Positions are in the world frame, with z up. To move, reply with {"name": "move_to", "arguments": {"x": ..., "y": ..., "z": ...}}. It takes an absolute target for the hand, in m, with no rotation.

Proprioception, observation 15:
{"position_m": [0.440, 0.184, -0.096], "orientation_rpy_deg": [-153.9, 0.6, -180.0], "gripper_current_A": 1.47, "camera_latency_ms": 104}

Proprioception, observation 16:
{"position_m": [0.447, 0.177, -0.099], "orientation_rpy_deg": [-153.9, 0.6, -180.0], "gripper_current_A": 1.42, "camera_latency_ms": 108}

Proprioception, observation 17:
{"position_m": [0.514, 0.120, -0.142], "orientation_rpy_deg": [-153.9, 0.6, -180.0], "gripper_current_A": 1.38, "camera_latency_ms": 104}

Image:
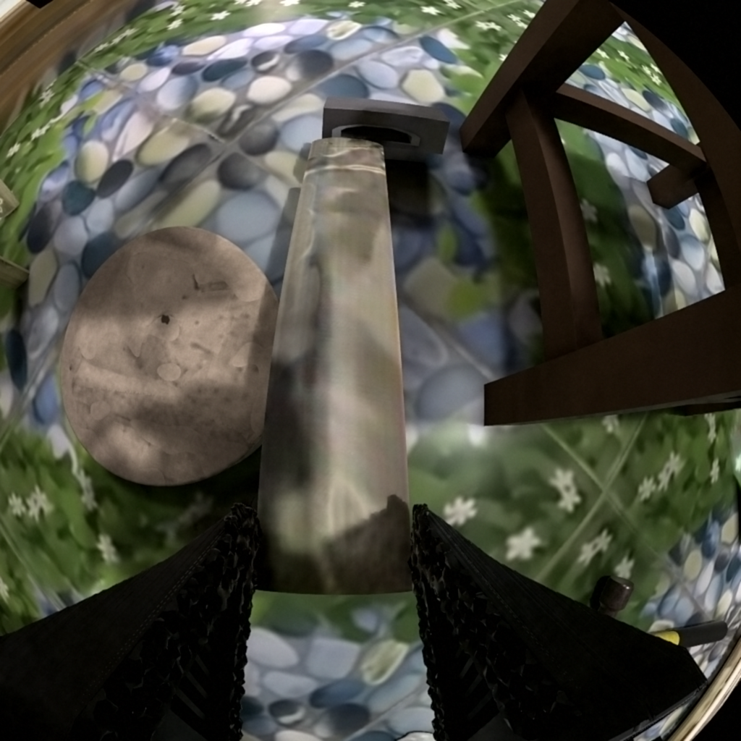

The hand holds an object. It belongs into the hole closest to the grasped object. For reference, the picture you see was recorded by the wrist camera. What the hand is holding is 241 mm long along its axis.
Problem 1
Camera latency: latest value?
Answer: 104 ms

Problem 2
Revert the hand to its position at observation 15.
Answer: {"name": "move_to", "arguments": {"x": 0.440, "y": 0.184, "z": -0.096}}
